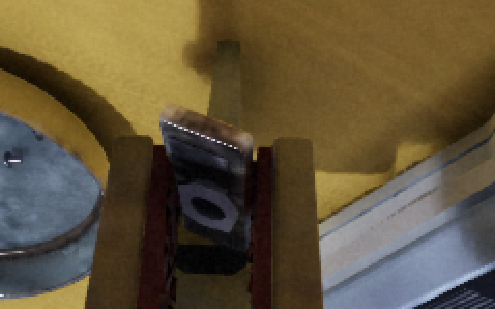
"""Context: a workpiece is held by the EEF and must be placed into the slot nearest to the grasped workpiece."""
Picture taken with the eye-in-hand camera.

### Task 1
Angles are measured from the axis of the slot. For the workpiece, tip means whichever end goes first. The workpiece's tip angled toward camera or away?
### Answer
away
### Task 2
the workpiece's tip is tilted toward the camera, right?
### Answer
no
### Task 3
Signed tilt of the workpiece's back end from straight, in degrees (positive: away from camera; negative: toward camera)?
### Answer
-13°
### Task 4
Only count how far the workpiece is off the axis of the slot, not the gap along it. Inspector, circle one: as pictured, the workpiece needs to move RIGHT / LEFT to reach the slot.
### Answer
Left
